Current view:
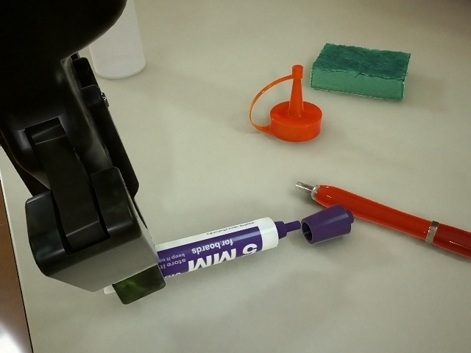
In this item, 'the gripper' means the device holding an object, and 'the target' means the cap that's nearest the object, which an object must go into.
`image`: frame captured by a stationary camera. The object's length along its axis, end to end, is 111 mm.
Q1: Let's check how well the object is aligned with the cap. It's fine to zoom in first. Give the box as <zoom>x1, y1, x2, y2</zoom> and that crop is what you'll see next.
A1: <zoom>220, 160, 320, 260</zoom>
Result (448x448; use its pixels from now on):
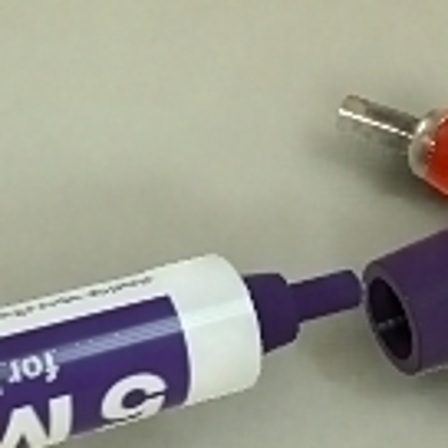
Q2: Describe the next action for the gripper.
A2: Swing the object's rear end 4 degrees toward the bottom of the picture and 5 degrees to the far side, pivoting on its leading end. Move the object 5.1 mm toward the bottom of the picture and 5.8 mm to the far side. Then guide it straight in.
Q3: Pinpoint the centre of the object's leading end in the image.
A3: [365, 284]
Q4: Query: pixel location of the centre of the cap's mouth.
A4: [390, 319]
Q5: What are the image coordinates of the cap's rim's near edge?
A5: [405, 313]
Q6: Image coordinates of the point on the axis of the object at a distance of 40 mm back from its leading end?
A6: [74, 362]
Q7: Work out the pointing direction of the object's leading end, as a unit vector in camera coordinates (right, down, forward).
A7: [0.92, -0.20, 0.34]
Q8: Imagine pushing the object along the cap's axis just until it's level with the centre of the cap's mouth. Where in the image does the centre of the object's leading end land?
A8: [391, 275]
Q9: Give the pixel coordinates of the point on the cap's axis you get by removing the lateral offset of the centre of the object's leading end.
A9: [364, 328]
